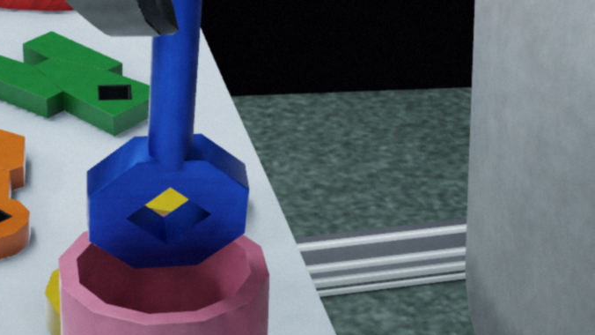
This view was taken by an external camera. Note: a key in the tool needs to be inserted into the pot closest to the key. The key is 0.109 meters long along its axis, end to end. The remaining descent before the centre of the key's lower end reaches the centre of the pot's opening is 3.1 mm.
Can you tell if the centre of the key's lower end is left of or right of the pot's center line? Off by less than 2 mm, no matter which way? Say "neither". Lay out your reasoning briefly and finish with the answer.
Leading end at (164, 254), pot at (163, 266)
Gap along the axis ≈ 3.1 mm
Pushed straight in, it lands at (164, 265)
Its miss has a component of 0.5 px right
Scale that way ≈ 4.49 px/mm
Offset = 0.5 / 4.49 = 0.1 mm
=> neither
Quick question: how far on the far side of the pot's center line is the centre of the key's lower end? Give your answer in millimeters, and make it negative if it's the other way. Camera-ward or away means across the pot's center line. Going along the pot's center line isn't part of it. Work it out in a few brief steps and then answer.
Leading end at (164, 254), pot at (163, 266)
Gap along the axis ≈ 3.1 mm
Pushed straight in, it lands at (164, 265)
Its miss has a component of 0.2 px away from the camera
Scale that way ≈ 2.39 px/mm
Offset = 0.2 / 2.39 = 0.1 mm
=> +0.1
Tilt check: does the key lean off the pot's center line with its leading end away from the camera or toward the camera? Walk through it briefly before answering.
If it were straight, the key would be seen about 58° from end-on
It's seen about 41° from end-on
Its rear end leans 58 - 41 = 17° toward the camera, so its leading end points away from the camera
=> away
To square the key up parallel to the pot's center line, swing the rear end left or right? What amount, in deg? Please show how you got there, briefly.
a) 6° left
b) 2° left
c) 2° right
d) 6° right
Leading end at (164, 254)
50 mm back along its center line: (172, 92)
If it were straight, that would be at (163, 49)
The difference has a component of 8.8 px right
At about 4.88 px/mm, that's 8.8 / 4.88 = 1.8 mm
Its rear end leans asin(1.8 / 50) = 2° that way, so its leading end points left
=> b
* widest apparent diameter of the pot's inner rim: 174 px
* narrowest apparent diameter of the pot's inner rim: 92 px
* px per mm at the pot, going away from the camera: 2.4
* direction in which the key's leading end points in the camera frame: [-0.07, 0.68, 0.73]
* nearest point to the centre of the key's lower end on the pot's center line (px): (163, 254)
